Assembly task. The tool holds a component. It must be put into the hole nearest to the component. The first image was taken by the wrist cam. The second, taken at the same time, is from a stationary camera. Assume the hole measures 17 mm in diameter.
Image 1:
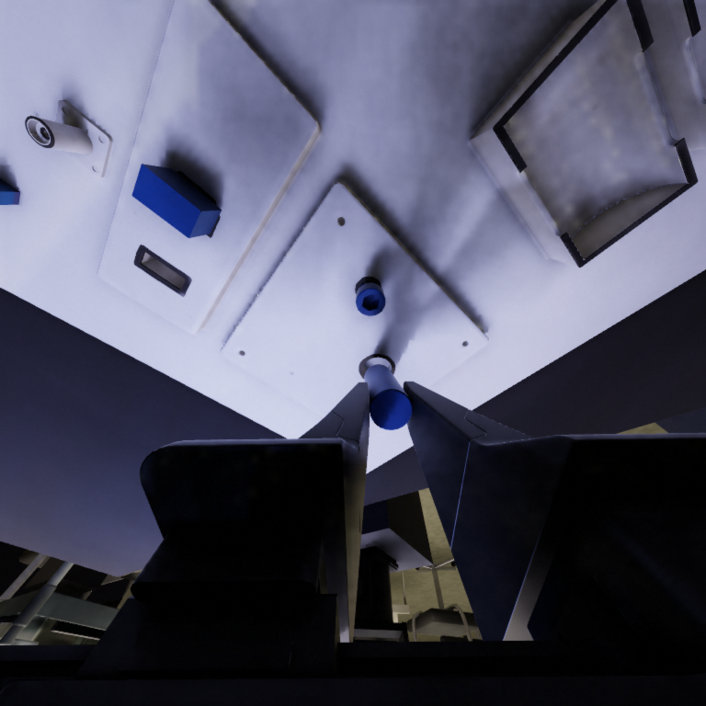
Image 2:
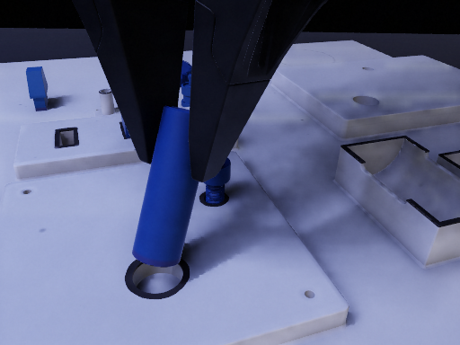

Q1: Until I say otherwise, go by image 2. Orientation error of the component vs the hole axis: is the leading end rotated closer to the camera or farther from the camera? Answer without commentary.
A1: closer

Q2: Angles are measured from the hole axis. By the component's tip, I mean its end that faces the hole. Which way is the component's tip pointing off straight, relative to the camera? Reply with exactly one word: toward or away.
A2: toward

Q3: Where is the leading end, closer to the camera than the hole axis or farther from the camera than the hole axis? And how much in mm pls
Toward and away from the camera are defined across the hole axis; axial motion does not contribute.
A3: 0 mm

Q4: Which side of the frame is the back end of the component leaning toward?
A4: Right

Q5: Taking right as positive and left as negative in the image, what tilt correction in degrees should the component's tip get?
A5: 16.5°

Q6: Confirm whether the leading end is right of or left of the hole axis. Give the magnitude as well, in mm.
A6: 0 mm
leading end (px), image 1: (378, 377)
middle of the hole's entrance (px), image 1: (377, 369)
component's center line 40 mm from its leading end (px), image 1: (387, 401)
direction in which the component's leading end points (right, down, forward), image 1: [0.01, -0.14, 0.99]
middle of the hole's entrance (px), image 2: (157, 274)
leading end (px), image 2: (156, 257)
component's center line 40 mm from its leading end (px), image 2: (182, 139)
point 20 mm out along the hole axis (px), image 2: (153, 228)
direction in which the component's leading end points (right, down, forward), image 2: [-0.24, 0.96, 0.16]
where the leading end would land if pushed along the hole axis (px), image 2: (157, 274)
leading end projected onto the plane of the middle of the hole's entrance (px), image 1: (377, 369)
